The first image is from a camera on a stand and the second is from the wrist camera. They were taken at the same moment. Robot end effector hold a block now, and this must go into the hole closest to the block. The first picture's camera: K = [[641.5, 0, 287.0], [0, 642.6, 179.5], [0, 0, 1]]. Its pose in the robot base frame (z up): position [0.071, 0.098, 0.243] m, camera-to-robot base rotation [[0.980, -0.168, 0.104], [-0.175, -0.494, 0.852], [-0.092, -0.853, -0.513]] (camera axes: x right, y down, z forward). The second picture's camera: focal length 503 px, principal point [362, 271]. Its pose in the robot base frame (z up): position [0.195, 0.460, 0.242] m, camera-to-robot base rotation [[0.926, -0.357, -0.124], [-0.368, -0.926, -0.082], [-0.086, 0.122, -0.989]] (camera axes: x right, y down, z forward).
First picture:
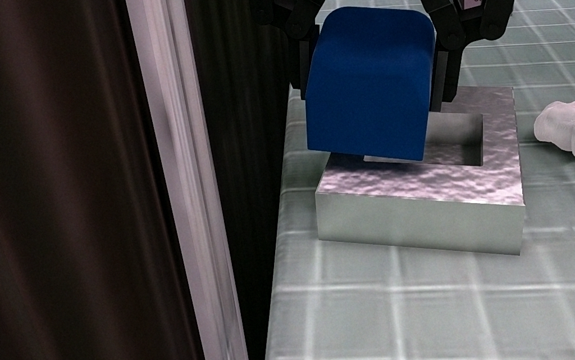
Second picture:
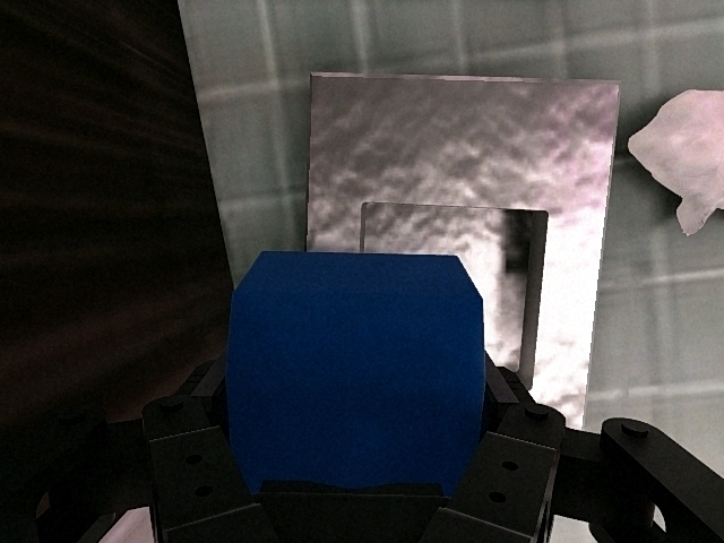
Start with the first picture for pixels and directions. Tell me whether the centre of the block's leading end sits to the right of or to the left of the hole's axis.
left

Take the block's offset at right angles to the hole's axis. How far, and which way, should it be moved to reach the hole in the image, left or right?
32 mm right

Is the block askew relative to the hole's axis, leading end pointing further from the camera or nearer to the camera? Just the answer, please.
further

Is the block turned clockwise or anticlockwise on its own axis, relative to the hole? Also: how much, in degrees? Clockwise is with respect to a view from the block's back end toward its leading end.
anticlockwise, 1.0 deg

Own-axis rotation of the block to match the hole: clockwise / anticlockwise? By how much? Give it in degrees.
clockwise, 1.0 deg

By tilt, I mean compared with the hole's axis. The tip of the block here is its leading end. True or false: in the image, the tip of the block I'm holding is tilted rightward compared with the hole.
False

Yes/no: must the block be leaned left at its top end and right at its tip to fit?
yes

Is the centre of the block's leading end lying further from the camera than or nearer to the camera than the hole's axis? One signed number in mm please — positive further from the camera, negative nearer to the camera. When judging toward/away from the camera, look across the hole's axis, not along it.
-11
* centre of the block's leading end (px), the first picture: [370, 119]
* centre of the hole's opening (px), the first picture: [425, 136]
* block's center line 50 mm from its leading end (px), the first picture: [374, 44]
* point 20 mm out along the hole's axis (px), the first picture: [426, 105]
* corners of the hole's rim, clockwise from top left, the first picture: [378, 111], [482, 113], [483, 166], [363, 161]
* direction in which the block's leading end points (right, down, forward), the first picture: [0.06, 0.72, 0.69]
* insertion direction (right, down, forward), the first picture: [0.09, 0.85, 0.51]
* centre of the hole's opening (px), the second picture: [447, 297]
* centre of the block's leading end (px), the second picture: [357, 342]
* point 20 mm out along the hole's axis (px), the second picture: [452, 308]
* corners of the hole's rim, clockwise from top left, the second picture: [361, 201], [549, 210], [532, 391], [353, 378]
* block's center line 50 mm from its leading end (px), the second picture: [354, 436]
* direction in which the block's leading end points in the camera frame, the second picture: [0.01, -0.32, 0.95]
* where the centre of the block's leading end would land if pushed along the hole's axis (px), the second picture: [362, 330]
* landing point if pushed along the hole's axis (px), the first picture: [371, 145]

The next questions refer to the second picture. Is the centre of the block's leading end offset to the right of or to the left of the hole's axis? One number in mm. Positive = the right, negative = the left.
-31

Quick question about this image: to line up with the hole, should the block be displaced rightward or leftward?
It should be displaced rightward.

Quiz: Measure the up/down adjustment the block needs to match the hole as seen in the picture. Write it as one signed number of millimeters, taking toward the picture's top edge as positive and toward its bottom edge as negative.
+13 mm

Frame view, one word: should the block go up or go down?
up
